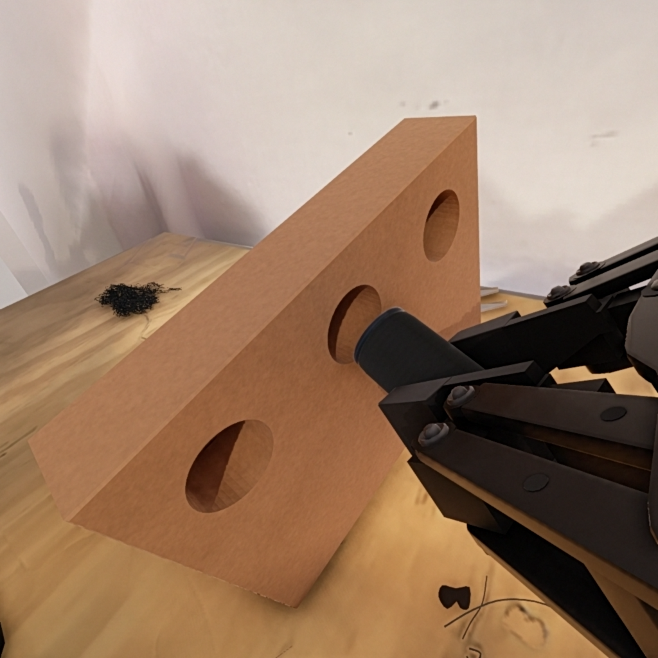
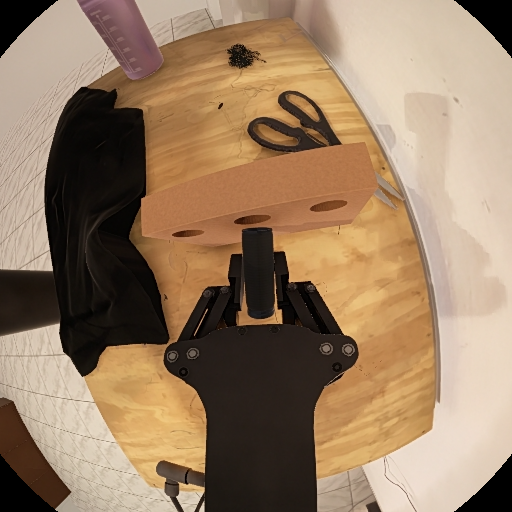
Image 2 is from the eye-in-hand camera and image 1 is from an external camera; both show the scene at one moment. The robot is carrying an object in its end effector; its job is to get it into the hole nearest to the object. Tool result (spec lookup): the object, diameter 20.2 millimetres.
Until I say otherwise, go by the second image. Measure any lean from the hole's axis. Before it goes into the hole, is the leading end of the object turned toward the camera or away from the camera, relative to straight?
toward

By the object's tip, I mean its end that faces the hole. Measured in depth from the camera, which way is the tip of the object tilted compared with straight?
Toward the camera

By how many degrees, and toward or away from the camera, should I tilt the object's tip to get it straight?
18 degrees, away from the camera.

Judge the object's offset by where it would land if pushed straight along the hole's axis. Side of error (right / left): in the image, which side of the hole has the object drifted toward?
Right

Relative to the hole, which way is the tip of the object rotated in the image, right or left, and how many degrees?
Right, 5 degrees

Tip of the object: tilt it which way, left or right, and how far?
5° to the left

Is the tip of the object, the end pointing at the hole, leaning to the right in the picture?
Yes

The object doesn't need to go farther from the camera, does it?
No, it doesn't.
